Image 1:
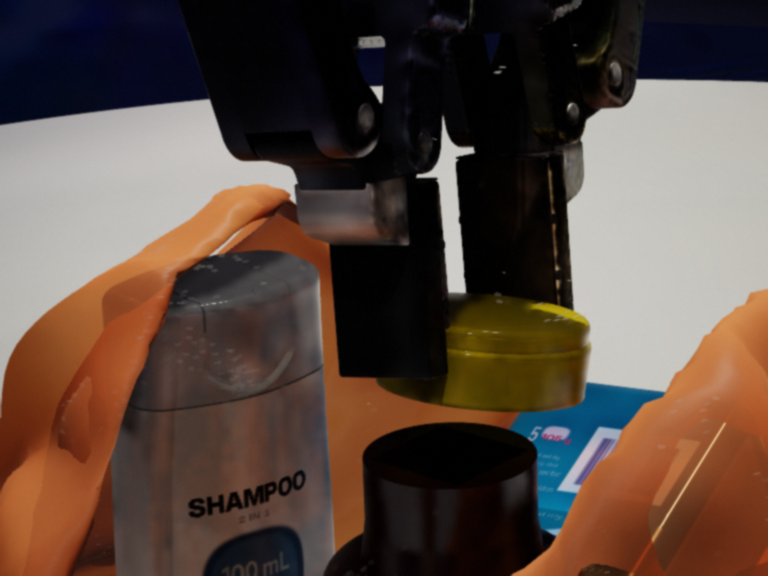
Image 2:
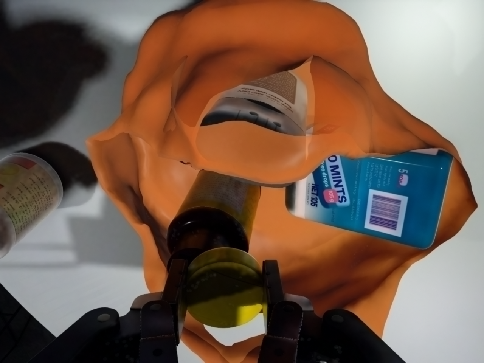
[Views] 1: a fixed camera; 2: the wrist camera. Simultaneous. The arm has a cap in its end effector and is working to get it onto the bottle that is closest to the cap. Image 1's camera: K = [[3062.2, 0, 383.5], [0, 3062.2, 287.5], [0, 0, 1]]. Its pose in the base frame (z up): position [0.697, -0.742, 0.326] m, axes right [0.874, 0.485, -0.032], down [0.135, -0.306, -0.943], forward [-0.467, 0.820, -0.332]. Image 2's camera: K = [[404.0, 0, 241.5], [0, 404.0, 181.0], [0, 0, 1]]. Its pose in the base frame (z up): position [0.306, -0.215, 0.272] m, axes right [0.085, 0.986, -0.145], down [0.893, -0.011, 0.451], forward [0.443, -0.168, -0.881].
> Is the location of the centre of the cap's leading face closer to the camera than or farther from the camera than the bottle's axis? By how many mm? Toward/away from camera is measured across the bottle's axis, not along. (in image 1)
Farther, 16.1 mm
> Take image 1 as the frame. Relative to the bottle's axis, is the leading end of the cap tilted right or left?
Left
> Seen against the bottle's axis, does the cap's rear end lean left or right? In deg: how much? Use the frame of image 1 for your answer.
Right, 6°
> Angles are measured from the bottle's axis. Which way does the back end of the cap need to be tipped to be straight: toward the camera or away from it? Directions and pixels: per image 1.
The back end needs to be tipped toward the camera.
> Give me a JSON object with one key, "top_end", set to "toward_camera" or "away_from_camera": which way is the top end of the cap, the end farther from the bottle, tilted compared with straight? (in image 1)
{"top_end": "away_from_camera"}
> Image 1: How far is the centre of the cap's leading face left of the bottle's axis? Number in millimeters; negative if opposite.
-6.1
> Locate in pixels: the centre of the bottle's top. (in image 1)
[449, 454]
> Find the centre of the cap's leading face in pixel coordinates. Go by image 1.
[480, 388]
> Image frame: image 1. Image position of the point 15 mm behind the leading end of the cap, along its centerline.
[486, 311]
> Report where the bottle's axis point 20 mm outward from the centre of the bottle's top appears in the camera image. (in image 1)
[447, 354]
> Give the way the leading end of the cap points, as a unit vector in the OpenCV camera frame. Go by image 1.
[-0.08, 0.98, 0.18]
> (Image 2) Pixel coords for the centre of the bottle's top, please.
[196, 272]
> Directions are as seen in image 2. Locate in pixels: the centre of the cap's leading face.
[224, 278]
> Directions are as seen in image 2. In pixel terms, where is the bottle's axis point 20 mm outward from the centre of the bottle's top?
[186, 298]
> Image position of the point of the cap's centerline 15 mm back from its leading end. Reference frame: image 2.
[224, 299]
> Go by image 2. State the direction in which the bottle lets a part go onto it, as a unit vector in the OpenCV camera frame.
[0.14, -0.45, 0.88]
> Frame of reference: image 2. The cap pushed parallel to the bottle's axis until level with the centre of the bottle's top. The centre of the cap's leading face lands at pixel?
[226, 270]
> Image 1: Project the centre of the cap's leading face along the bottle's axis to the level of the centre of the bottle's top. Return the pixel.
[481, 421]
